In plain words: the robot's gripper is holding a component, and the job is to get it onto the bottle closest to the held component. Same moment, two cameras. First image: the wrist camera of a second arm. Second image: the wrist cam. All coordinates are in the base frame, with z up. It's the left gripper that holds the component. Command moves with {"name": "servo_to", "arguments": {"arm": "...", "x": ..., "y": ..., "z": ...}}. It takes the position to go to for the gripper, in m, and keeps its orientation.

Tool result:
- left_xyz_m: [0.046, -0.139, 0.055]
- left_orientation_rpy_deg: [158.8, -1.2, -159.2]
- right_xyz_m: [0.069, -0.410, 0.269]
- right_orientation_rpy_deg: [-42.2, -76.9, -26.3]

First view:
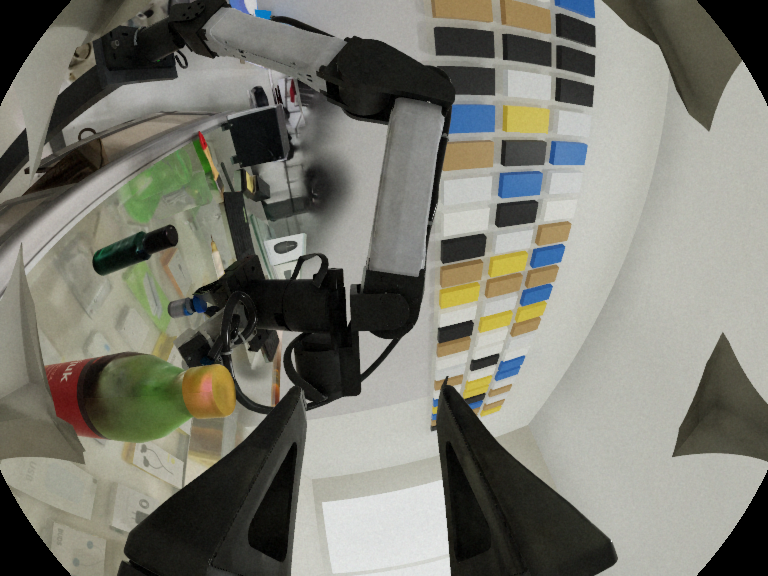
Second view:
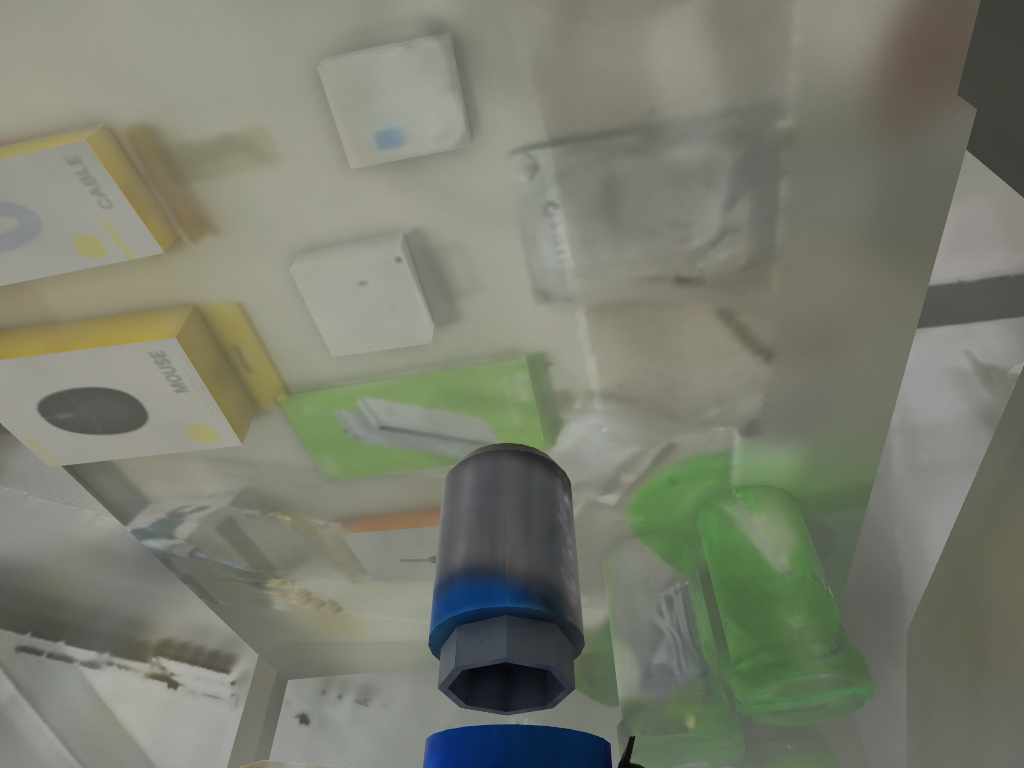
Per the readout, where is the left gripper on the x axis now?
0.046
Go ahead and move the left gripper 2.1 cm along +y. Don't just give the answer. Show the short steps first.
Now at [0.046, -0.139, 0.055]
Move by [0.000, 0.021, 0.000]
x: 0.046 + 0.000 = 0.046
y: -0.139 + 0.021 = -0.118
z: 0.055 + 0.000 = 0.055
So: {"name": "servo_to", "arguments": {"arm": "left", "x": 0.046, "y": -0.118, "z": 0.055}}
